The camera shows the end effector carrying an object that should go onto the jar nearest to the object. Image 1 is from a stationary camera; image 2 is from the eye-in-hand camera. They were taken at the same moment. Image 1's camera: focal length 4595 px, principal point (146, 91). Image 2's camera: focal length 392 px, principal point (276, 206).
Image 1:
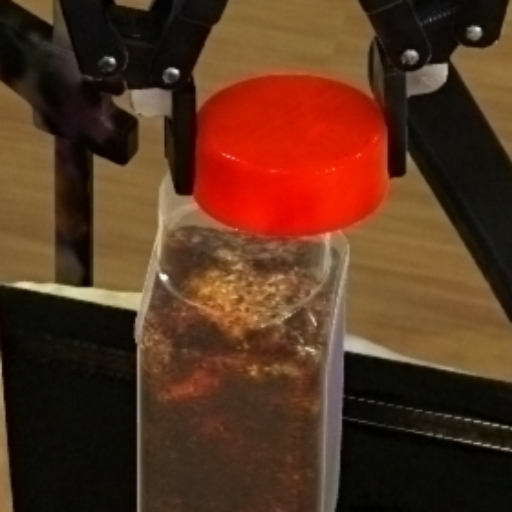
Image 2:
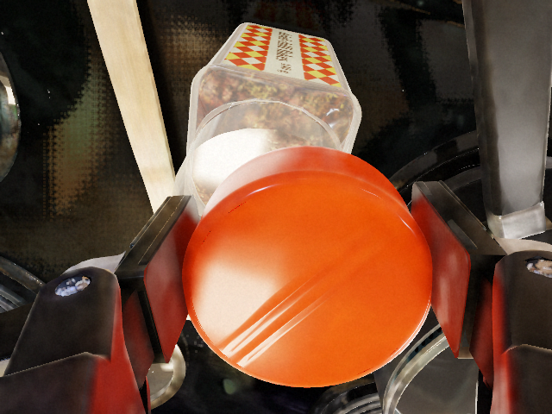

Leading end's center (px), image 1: (289, 185)
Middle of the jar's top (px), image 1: (245, 199)
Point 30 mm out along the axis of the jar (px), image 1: (248, 123)
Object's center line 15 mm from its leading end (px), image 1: (289, 140)
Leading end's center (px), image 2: (304, 249)
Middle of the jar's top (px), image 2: (260, 212)
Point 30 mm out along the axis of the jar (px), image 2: (252, 287)
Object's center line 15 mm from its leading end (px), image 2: (305, 279)
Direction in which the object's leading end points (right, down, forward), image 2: [0.05, -0.36, 0.93]
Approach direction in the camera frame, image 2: [0.03, -0.54, 0.84]
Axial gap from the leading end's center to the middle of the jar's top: 10.3 mm
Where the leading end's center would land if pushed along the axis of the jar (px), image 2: (303, 227)
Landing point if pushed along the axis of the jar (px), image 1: (288, 210)
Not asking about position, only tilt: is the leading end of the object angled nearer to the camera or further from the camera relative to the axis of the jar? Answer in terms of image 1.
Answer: Nearer
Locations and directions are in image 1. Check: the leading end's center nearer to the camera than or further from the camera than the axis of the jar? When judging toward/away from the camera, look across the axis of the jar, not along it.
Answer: Nearer
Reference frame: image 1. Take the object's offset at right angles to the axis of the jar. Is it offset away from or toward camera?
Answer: Toward
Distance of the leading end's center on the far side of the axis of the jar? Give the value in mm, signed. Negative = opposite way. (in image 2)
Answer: 4.8
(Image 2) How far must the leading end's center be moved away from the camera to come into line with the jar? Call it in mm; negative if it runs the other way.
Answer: -4.8
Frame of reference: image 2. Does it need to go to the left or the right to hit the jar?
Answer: left
